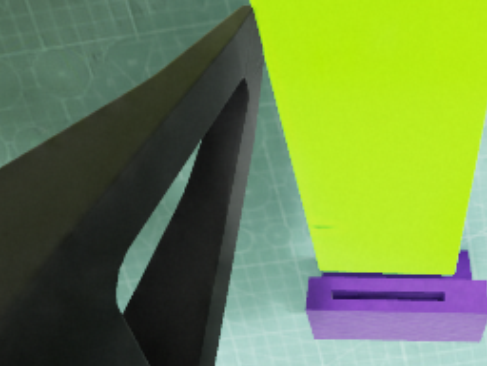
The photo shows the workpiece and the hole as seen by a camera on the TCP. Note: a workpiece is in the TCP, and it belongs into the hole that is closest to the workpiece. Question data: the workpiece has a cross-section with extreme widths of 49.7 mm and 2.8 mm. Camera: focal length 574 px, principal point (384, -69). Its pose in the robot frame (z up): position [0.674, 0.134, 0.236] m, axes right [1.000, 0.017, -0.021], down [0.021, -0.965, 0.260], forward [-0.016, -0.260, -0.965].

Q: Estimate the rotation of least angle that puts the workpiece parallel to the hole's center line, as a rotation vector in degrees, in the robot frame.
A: [-1, 0, 0]
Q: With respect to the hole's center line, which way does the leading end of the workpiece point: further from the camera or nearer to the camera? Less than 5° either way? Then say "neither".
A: neither
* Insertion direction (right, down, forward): [0.01, 0.75, 0.66]
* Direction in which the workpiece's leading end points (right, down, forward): [0.01, 0.74, 0.67]
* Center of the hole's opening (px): (387, 295)
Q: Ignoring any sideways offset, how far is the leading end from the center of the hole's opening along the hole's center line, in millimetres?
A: Unclear from this far: about 32 to 63 mm. A closer look would settle it.
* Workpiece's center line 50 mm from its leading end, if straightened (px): (385, 210)
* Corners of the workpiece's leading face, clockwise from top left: (321, 262), (453, 267), (453, 275), (320, 271)
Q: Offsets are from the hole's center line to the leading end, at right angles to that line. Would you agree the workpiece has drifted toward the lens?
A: Yes
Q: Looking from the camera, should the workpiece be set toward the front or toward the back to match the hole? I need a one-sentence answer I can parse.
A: It should be set toward the back.
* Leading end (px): (386, 269)
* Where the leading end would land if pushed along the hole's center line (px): (387, 315)
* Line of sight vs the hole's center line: 16°
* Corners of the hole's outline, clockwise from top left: (331, 290), (444, 292), (444, 301), (330, 298)
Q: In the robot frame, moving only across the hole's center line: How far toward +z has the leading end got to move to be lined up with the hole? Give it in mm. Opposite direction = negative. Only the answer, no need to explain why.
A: -6.7
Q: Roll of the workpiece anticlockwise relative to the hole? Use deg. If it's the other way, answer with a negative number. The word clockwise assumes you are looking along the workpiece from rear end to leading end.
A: -1
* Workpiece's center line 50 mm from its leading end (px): (385, 212)
